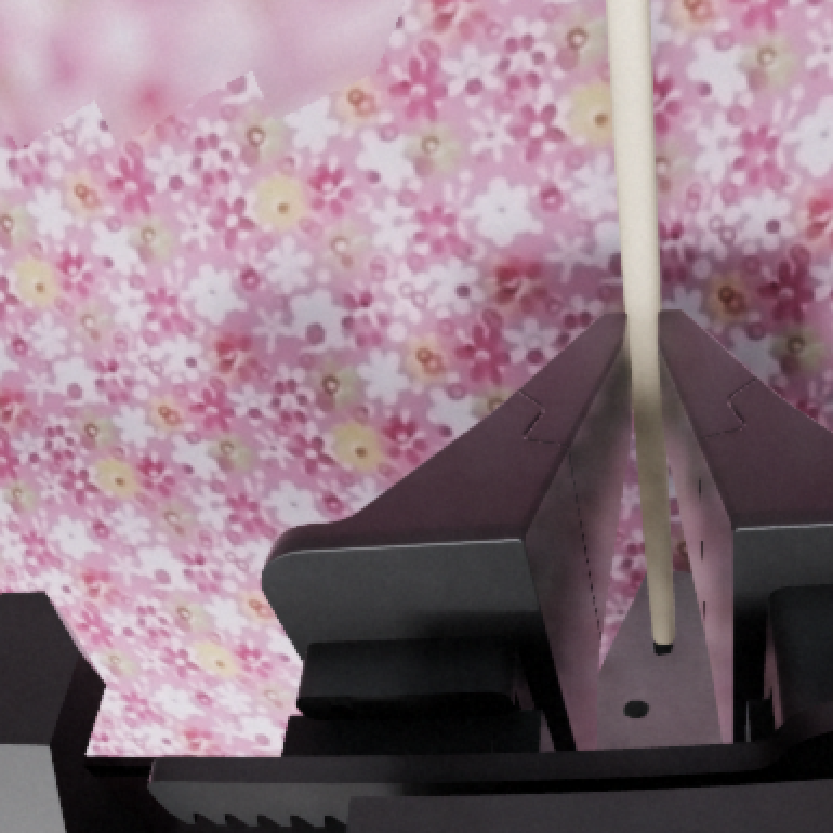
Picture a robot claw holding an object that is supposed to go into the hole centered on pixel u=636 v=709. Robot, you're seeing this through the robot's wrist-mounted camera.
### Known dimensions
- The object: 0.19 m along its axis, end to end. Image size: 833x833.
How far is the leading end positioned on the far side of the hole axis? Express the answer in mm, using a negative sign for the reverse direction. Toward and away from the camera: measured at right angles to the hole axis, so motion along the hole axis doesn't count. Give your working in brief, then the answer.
Leading end at (664, 638), hole at (636, 709)
Gap along the axis ≈ 19.8 mm
Pushed straight in, it lands at (670, 712)
Its miss has a component of 6.9 px nearer to the camera
Scale that way ≈ 3.25 px/mm
Offset = 6.9 / 3.25 = 2.1 mm
Answer: -2.1

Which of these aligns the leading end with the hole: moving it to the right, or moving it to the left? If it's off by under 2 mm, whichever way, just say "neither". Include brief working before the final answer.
Leading end at (664, 638), hole at (636, 709)
Gap along the axis ≈ 19.8 mm
Pushed straight in, it lands at (670, 712)
Its miss has a component of 34.0 px to the right
Scale that way ≈ 4.8 px/mm
Offset = 34.0 / 4.8 = 7.1 mm
Answer: left
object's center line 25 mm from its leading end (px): (657, 532)
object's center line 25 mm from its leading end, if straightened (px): (655, 531)
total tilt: 1°
